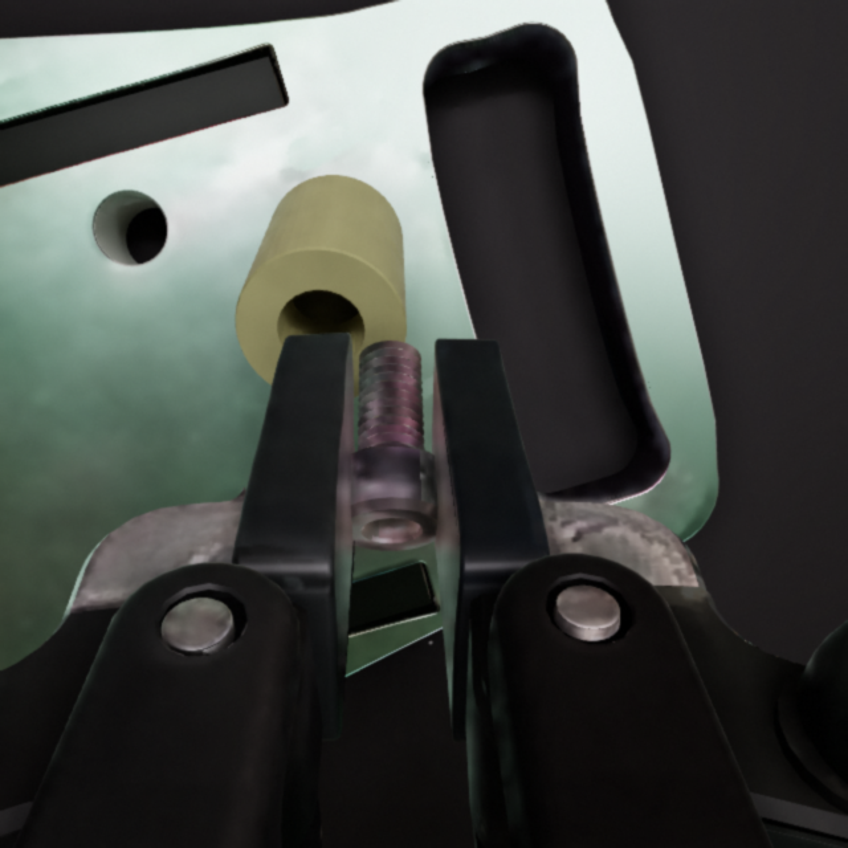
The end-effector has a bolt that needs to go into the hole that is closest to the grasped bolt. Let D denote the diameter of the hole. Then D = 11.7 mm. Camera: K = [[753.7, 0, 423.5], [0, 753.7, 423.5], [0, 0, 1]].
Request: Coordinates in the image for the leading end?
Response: (390,359)
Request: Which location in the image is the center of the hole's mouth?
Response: (321,330)
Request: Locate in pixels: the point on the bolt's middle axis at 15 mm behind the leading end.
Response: (391,463)
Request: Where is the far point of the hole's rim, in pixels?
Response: (318,368)
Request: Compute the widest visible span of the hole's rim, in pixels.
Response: 89
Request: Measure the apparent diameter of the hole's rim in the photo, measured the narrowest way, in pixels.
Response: 78
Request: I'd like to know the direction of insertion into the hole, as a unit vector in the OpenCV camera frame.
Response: [-0.04, -0.55, 0.84]
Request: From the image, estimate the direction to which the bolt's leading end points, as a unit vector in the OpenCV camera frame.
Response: [-0.03, -0.85, 0.53]
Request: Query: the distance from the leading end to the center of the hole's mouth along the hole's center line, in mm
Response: 8
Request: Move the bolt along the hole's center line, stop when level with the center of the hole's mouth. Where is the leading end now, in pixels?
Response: (390,332)
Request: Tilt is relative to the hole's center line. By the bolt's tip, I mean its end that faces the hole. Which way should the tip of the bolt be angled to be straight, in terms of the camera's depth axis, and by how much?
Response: Away from the camera, 25°
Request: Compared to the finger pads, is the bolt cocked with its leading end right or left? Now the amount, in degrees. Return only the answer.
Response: 1° right
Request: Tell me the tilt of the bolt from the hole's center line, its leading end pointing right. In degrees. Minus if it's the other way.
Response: -3
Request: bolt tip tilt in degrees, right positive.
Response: -3
